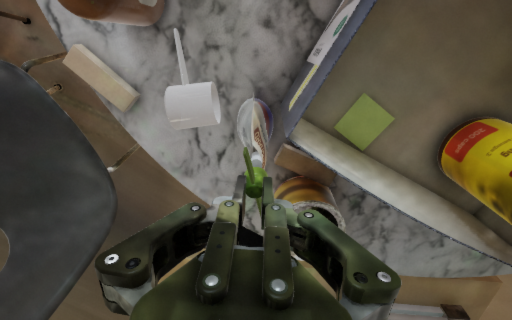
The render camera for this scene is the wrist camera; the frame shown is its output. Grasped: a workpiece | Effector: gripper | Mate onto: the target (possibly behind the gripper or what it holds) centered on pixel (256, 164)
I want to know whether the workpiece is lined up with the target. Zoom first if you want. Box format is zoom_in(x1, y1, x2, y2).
zoom_in(200, 130, 300, 230)
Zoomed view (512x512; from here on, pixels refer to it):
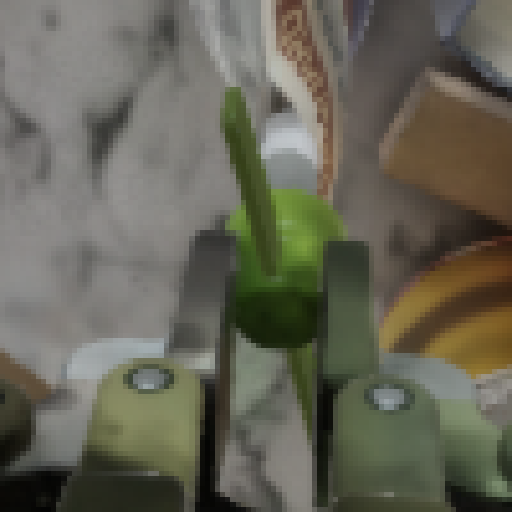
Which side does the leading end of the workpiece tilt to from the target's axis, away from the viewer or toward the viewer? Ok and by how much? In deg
Toward, 11°
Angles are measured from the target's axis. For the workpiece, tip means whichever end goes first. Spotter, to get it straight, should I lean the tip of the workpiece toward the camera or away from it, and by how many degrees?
Away from the camera, 11°
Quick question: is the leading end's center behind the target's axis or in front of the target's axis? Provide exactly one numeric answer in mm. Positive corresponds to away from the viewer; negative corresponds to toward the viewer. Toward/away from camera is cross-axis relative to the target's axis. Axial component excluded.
+4.5
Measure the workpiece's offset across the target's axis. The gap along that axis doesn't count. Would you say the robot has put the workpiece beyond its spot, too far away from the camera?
Yes
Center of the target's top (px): (287, 178)
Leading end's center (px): (287, 227)
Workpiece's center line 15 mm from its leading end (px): (282, 294)
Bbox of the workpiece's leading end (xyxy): [230, 181, 344, 271]
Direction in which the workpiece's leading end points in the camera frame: [0.04, -0.58, 0.82]
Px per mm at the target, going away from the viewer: 5.9
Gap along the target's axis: 7.5 mm
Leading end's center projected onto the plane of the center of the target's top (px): (288, 205)
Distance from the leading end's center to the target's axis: 4.6 mm
